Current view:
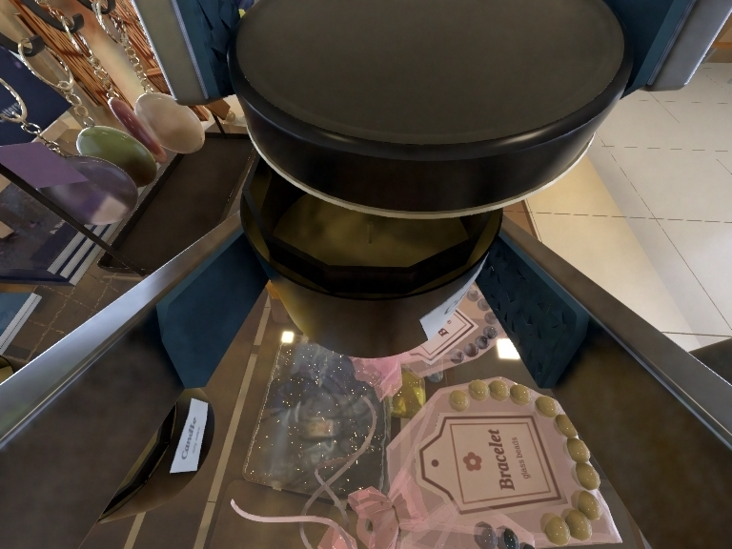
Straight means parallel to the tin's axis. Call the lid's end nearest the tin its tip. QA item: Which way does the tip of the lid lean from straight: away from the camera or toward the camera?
The tip leans 6.8° away from the camera.

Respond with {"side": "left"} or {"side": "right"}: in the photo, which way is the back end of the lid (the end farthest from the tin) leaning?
{"side": "left"}

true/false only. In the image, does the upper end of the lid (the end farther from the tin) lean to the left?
true

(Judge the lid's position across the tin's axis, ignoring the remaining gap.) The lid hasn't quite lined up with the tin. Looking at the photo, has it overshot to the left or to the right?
It has overshot to the right.

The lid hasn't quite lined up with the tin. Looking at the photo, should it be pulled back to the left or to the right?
It should be pulled back to the left.

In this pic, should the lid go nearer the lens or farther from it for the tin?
Nearer

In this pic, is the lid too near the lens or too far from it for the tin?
Too far
